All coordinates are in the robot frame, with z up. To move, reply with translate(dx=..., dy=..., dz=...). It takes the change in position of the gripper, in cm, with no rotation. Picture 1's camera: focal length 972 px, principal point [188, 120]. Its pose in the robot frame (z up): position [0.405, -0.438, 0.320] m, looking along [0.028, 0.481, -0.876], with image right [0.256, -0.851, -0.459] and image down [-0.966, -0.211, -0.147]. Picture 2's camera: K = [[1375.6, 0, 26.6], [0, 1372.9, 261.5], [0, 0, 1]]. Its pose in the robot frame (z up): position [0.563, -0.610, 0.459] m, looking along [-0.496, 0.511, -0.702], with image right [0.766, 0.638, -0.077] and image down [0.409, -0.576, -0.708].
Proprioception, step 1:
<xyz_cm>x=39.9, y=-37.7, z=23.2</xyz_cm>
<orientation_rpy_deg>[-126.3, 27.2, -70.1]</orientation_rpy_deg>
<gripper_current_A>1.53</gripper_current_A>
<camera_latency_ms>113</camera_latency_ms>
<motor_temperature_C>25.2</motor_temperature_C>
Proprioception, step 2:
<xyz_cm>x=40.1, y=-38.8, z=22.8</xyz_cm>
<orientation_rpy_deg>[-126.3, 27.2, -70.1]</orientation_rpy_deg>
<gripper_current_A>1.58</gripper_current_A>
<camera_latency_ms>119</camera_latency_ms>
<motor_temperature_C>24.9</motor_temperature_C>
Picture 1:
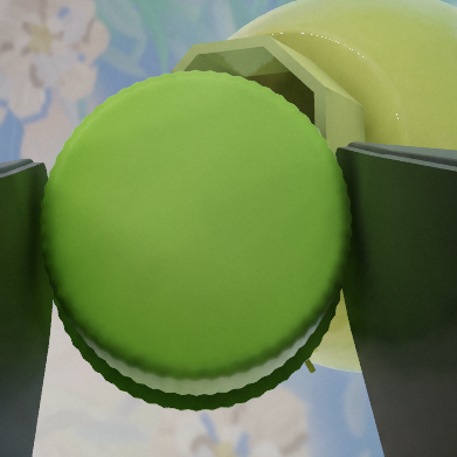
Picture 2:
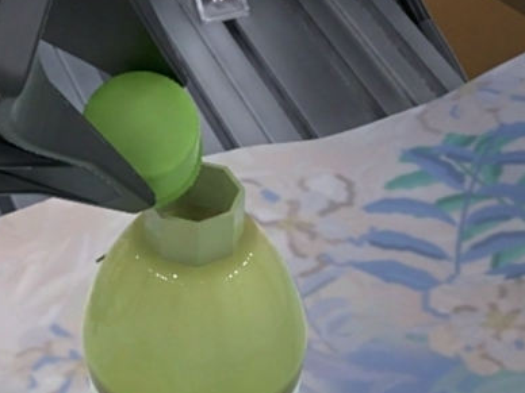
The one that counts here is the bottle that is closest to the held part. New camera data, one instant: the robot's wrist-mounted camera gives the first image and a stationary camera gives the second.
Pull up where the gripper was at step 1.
x=39.9, y=-37.7, z=23.2

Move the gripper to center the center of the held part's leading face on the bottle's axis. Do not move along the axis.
translate(dx=1.4, dy=0.5, dz=0.0)

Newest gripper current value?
1.58 A
